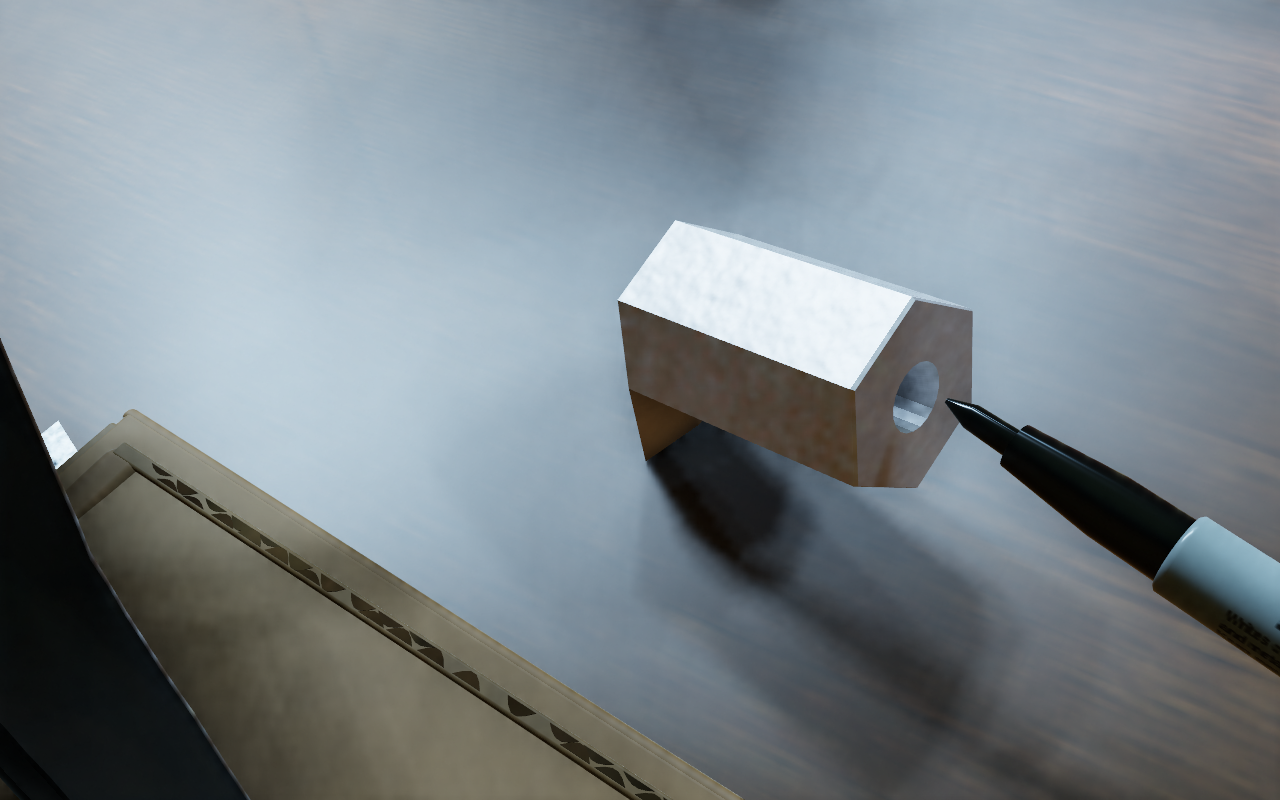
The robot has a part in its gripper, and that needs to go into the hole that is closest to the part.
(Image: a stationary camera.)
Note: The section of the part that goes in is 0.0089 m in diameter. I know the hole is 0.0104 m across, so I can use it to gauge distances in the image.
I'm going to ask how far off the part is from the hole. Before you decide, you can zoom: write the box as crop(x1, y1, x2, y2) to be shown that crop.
crop(810, 260, 1210, 660)
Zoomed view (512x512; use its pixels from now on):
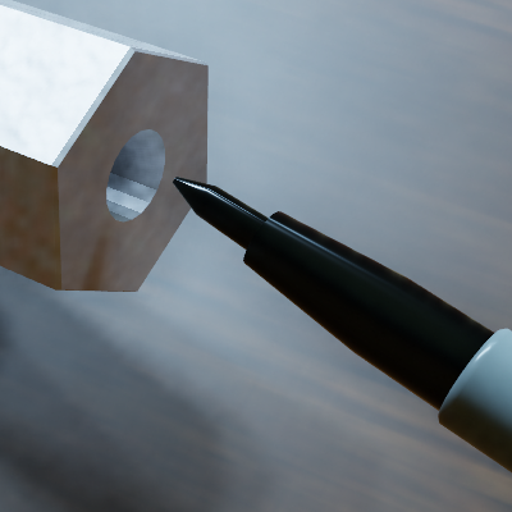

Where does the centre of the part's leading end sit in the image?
(174, 179)

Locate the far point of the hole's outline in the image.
(159, 184)

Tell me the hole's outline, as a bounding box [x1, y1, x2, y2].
[106, 129, 165, 221]

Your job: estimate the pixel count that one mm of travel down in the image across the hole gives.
9.3

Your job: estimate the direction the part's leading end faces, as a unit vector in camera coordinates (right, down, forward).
[-0.72, -0.53, 0.45]

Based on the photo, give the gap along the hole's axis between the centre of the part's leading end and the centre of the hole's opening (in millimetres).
7 mm

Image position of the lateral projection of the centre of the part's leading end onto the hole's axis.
(186, 194)

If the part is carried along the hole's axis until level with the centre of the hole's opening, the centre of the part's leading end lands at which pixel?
(123, 160)

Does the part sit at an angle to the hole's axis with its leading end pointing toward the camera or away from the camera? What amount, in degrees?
toward, 12°

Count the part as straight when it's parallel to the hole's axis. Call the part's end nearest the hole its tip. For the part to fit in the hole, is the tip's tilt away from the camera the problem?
No

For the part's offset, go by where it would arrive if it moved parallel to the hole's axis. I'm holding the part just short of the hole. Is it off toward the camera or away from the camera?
It's off toward the camera.

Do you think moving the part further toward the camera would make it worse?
Yes

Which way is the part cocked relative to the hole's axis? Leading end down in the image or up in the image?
up

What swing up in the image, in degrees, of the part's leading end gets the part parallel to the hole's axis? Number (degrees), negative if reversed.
-13

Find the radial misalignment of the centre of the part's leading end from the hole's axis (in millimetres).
4 mm
